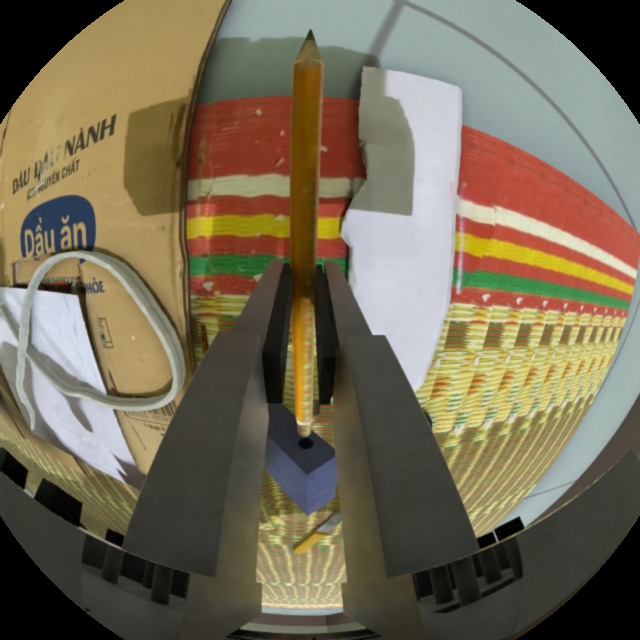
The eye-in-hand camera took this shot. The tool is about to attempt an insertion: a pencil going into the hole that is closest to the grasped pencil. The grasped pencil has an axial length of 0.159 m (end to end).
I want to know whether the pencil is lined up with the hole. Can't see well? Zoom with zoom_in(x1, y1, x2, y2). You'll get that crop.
zoom_in(240, 380, 340, 480)
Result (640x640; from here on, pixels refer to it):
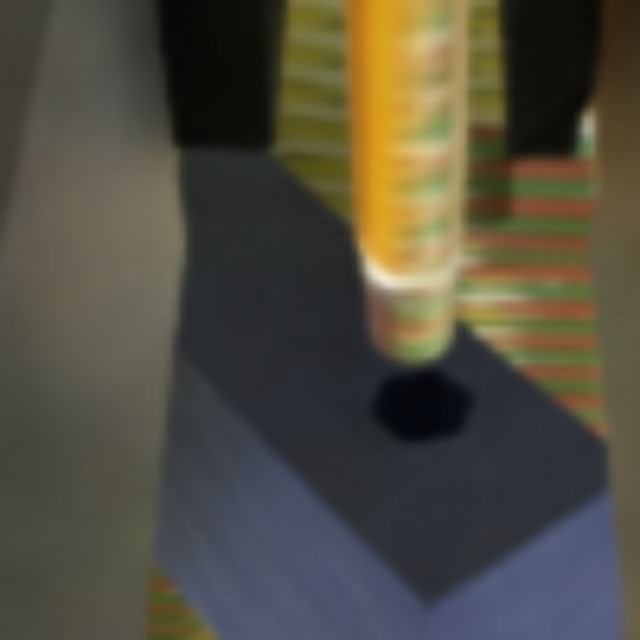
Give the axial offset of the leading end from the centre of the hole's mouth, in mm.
11.5
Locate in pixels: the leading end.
(412, 332)
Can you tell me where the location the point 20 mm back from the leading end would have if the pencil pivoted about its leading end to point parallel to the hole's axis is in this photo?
(409, 145)
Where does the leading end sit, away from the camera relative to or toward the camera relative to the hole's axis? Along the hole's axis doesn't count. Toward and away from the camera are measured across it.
Toward
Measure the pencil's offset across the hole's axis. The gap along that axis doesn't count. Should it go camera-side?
No.
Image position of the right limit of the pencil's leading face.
(454, 332)
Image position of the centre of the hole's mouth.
(421, 405)
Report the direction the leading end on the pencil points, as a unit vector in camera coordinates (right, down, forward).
[-0.04, 0.83, 0.55]
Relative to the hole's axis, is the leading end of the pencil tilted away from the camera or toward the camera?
Away
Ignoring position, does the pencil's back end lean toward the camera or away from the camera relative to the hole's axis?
Toward
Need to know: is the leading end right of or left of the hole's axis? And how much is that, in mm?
0.7 mm left
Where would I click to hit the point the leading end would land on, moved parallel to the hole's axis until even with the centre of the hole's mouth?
(413, 423)
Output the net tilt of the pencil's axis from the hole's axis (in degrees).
12.4
